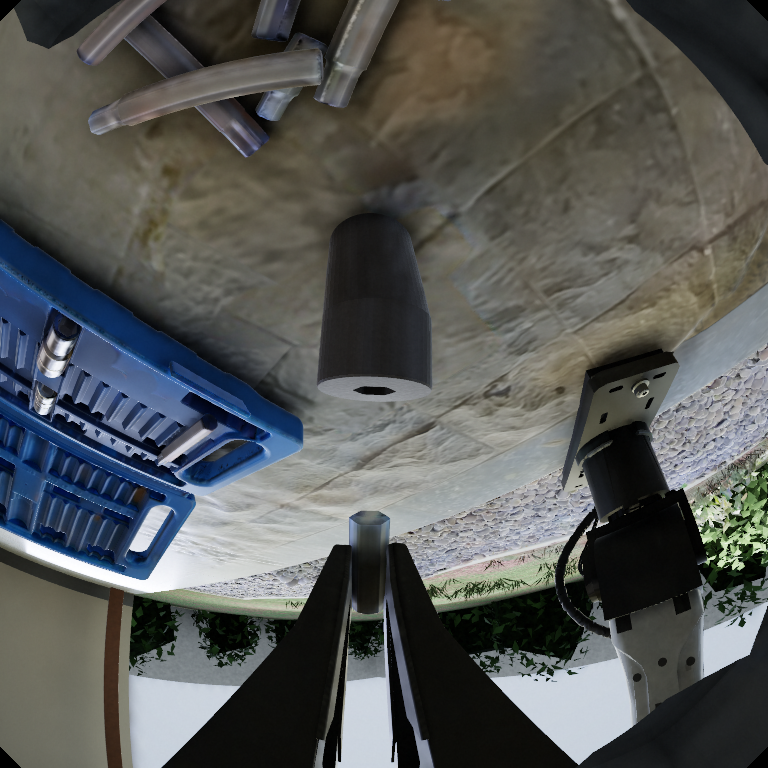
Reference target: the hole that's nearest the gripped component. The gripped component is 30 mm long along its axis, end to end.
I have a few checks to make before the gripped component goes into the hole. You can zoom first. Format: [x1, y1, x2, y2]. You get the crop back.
[220, 360, 560, 700]
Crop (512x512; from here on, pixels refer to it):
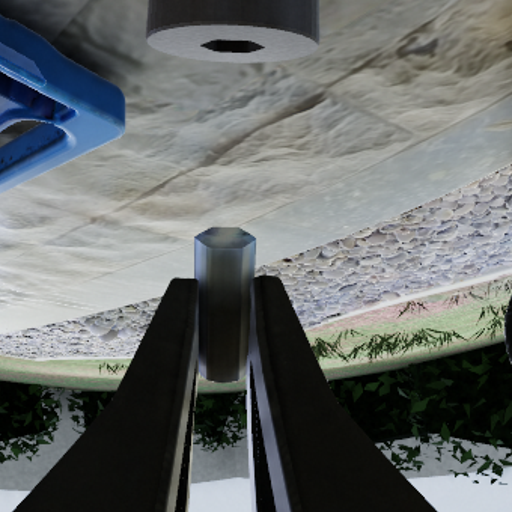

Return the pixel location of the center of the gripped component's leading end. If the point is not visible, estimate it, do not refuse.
(225, 234)

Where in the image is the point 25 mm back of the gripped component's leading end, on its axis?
(223, 350)

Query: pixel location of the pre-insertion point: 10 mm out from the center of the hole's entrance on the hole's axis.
(230, 99)

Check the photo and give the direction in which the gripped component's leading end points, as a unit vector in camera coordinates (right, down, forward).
[0.03, -1.00, 0.00]

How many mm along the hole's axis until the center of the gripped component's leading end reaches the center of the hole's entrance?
35 mm

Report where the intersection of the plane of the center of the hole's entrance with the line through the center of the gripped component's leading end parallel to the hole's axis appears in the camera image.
(231, 44)

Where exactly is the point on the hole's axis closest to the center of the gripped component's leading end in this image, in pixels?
(226, 233)

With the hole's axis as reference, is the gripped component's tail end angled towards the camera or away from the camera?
Away

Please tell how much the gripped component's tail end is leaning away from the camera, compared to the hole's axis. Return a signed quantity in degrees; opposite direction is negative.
14

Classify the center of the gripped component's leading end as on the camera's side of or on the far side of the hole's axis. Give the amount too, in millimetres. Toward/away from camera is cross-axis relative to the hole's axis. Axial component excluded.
Camera's side, 2 mm
